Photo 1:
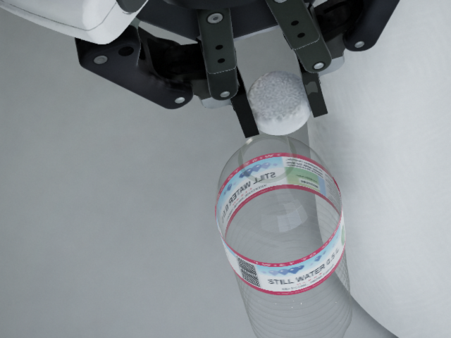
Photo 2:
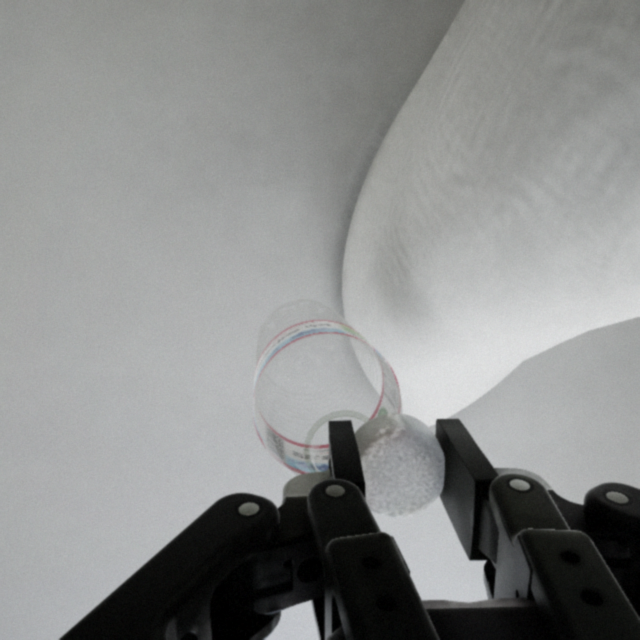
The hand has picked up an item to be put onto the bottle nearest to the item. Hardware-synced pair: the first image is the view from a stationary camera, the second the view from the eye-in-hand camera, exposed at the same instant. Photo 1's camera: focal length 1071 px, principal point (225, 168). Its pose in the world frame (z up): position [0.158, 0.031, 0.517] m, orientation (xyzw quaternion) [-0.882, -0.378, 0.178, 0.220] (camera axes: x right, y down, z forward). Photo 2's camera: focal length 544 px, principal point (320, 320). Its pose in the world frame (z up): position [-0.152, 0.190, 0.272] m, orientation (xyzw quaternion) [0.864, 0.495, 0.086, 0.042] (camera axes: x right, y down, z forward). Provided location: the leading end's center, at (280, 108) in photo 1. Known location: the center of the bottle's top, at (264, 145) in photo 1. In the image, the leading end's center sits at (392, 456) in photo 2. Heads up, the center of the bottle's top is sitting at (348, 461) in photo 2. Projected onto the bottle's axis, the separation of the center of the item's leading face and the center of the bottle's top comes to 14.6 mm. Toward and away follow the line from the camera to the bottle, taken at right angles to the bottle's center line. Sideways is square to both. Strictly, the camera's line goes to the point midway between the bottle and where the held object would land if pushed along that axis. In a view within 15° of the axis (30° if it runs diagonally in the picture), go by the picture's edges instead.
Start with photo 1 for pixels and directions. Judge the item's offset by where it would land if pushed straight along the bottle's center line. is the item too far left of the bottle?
no
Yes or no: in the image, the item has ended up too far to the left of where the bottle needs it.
No
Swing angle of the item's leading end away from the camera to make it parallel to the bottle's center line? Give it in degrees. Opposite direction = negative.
-3
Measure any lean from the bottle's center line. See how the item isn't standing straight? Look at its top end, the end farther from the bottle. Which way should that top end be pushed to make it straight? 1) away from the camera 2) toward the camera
1
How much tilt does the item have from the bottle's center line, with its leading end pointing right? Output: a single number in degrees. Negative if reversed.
4
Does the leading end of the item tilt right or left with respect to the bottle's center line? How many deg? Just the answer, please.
4° right
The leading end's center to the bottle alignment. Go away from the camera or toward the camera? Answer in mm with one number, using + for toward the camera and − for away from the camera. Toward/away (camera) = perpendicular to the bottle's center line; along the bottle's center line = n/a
8.1
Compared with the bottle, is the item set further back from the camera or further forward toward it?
Further back
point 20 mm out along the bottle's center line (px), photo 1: (259, 120)
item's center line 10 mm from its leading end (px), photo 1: (277, 97)
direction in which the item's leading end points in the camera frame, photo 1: [0.20, 0.46, 0.87]
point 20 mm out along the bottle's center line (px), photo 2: (359, 490)
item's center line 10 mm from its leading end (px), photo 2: (398, 473)
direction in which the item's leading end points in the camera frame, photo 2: [-0.04, -0.21, 0.98]
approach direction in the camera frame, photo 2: [-0.11, -0.16, 0.98]
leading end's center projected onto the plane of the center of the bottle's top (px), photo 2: (382, 438)
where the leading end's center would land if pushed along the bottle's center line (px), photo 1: (284, 126)
